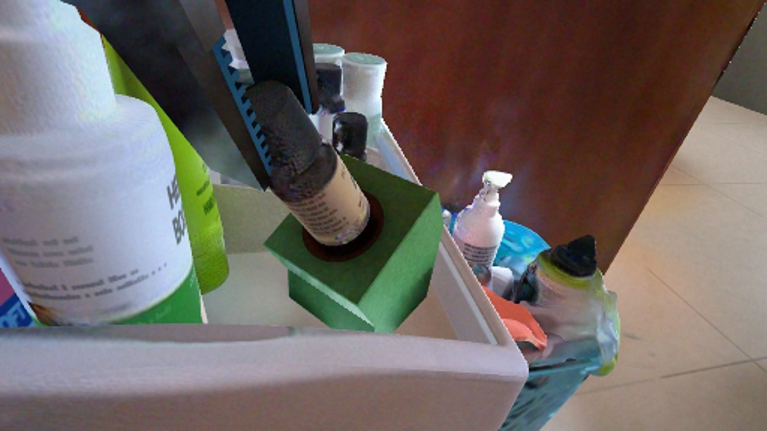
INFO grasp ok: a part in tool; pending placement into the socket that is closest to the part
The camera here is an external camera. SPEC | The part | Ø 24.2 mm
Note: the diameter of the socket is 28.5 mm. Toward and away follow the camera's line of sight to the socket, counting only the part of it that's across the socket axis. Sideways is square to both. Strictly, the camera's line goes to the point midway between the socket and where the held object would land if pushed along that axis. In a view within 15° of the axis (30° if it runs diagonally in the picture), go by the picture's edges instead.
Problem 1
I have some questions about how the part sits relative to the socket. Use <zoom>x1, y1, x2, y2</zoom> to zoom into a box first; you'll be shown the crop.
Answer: <zoom>210, 70, 440, 300</zoom>
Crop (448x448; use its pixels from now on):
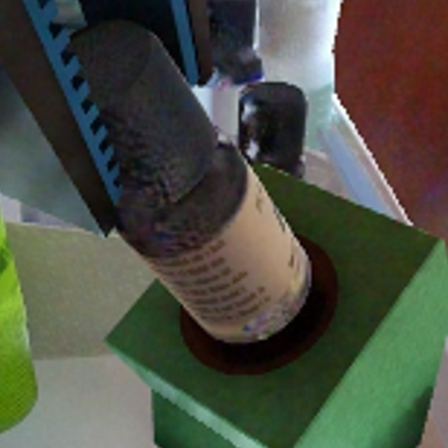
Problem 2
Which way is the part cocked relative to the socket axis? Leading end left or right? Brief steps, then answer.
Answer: Leading end at x=254, y=290
50 mm back along its center line: x=118, y=111
If it were straight, that would be at x=140, y=102
The difference has a component of 23.6 px left
At about 7.22 px/mm, that's 23.6 / 7.22 = 3.3 mm
Its rear end leans asin(3.3 / 50) = 4° that way, so its leading end points right
Final answer: Right
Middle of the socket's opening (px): x=257, y=299
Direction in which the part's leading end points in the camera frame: [0.29, 0.50, 0.81]
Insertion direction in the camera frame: [0.23, 0.53, 0.82]
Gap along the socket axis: 3.1 mm
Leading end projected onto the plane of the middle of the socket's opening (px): x=259, y=298
